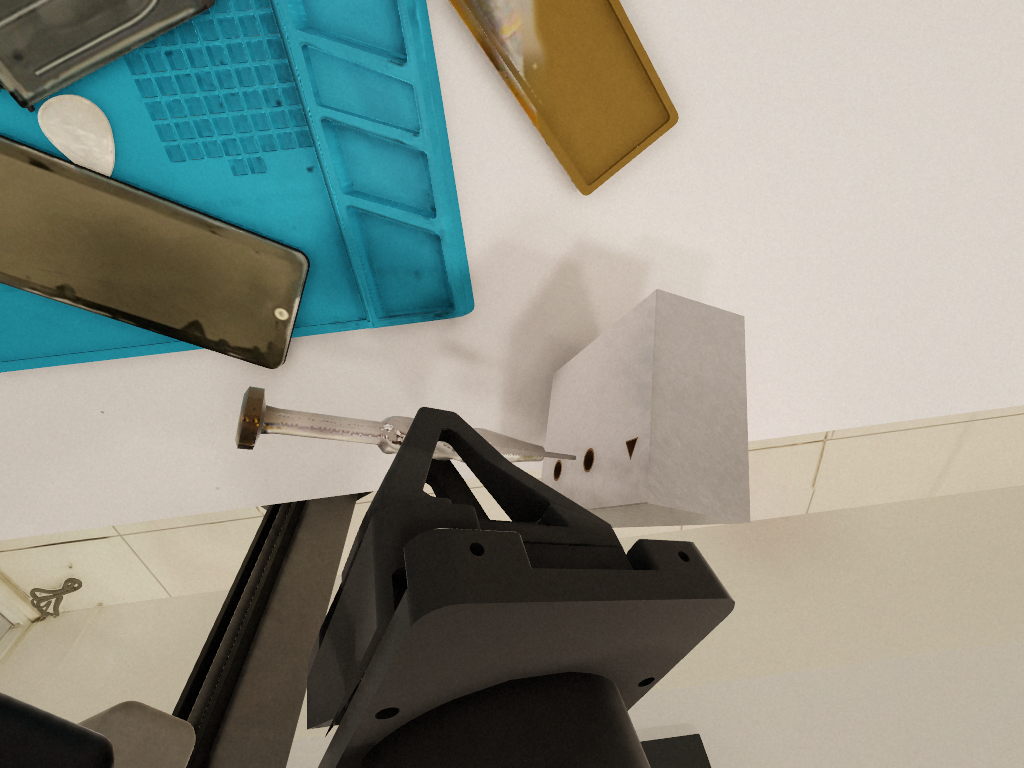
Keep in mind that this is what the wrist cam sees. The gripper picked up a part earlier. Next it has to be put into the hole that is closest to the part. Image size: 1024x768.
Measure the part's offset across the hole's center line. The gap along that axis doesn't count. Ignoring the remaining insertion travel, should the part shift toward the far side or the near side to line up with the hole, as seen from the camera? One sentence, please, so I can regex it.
It should shift toward the near side.
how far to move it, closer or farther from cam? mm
closer, 3.6 mm
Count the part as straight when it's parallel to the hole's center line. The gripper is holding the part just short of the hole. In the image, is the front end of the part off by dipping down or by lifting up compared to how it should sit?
up
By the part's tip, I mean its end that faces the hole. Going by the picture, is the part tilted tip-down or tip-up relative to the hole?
tip-up
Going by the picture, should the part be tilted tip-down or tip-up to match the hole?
tip-down
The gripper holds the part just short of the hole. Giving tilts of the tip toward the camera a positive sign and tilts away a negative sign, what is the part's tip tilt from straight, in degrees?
-15°
